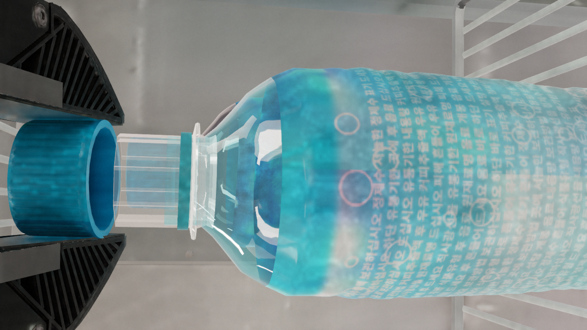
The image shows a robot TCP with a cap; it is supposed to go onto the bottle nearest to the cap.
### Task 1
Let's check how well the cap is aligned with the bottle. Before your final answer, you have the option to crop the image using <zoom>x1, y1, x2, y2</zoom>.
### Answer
<zoom>0, 90, 160, 250</zoom>
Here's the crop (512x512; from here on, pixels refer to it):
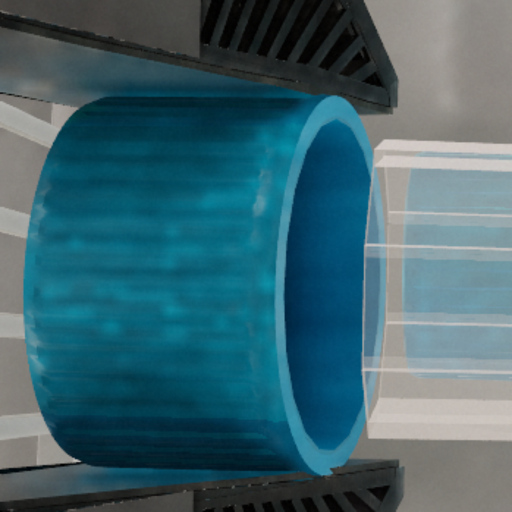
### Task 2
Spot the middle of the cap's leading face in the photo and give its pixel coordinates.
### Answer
[337, 285]
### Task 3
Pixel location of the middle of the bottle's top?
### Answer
[376, 286]
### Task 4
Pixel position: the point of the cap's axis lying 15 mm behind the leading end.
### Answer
[156, 283]
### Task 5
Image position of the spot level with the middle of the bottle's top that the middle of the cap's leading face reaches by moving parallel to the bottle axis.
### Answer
[372, 286]
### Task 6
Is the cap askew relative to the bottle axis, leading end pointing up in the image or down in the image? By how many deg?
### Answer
1 deg up
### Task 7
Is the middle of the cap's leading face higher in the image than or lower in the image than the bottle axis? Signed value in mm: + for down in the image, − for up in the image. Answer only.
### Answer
0.0
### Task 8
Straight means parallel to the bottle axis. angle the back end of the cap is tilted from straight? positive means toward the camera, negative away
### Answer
-10°
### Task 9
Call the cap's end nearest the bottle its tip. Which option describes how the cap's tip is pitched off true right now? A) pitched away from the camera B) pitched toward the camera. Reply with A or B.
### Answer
B
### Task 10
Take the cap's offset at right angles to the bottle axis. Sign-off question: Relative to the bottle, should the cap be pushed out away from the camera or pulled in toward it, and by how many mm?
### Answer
Out away from the camera, 3.5 mm
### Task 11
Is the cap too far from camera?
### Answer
No
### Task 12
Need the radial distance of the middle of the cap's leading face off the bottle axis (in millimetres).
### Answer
3.5
